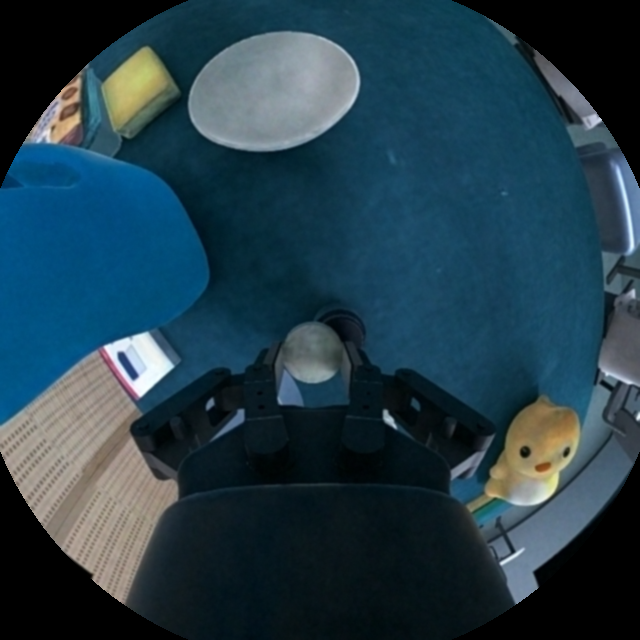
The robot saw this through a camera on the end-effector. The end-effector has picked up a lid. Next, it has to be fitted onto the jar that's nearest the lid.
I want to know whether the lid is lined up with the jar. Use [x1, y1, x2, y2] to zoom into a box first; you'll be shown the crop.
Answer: [230, 240, 420, 430]
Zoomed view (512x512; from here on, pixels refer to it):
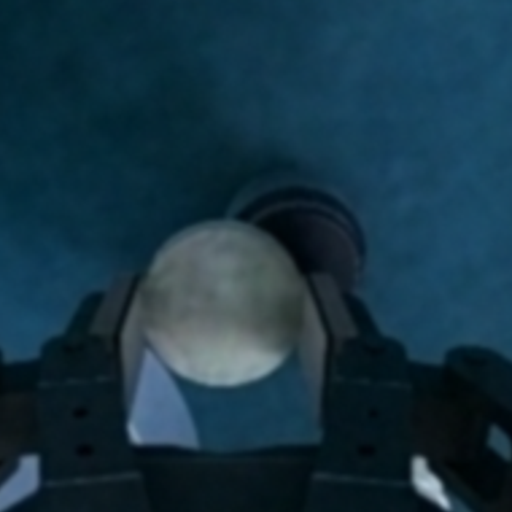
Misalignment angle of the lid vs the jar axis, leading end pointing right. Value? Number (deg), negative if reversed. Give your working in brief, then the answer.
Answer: Leading end at (222, 297)
10 mm back along its center line: (222, 309)
If it were straight, that would be at (222, 314)
The difference has a component of 1.3 px right
At about 4.19 px/mm, that's 1.3 / 4.19 = 0.3 mm
Its back end leans asin(0.3 / 10) = 2° that way, so its leading end points left
Final answer: -2
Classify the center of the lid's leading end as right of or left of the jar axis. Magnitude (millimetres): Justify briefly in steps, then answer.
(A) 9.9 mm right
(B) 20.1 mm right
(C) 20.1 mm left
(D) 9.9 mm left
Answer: Leading end at (222, 297), jar at (298, 272)
Gap along the axis ≈ 5.1 mm
Pushed straight on, it lands at (223, 289)
Its miss has a component of 77.4 px left
Scale that way ≈ 3.85 px/mm
Offset = 77.4 / 3.85 = 20.1 mm
Final answer: C
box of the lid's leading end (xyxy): [144, 220, 301, 370]
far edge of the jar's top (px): (304, 331)
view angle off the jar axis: 23 degrees
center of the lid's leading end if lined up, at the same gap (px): (300, 280)
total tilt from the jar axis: 8 degrees
